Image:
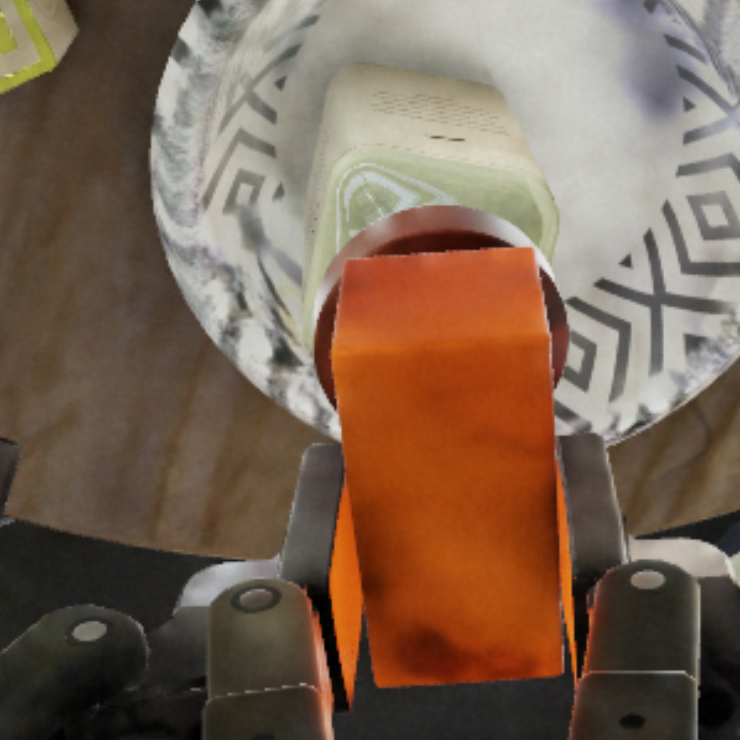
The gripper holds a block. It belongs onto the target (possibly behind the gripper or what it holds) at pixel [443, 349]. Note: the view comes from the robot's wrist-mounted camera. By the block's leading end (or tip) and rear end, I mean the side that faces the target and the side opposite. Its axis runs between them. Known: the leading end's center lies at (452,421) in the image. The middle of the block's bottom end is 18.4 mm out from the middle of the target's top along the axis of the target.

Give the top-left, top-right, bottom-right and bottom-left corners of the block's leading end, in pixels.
(343,256), (534,243), (550,562), (380,573)
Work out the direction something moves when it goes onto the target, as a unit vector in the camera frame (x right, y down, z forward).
[-0.10, -0.29, 0.95]
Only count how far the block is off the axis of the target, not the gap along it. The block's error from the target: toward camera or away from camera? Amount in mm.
Away from camera, 3.1 mm.
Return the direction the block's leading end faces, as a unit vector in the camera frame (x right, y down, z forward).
[-0.01, -0.31, 0.95]
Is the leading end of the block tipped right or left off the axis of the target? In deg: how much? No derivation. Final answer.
right, 5°
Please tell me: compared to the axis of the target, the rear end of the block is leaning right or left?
left
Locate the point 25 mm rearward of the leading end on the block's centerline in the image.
(455,513)
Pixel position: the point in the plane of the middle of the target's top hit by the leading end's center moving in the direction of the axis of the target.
(441,366)
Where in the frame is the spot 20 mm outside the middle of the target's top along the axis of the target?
(456,408)
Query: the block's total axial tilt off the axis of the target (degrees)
5°
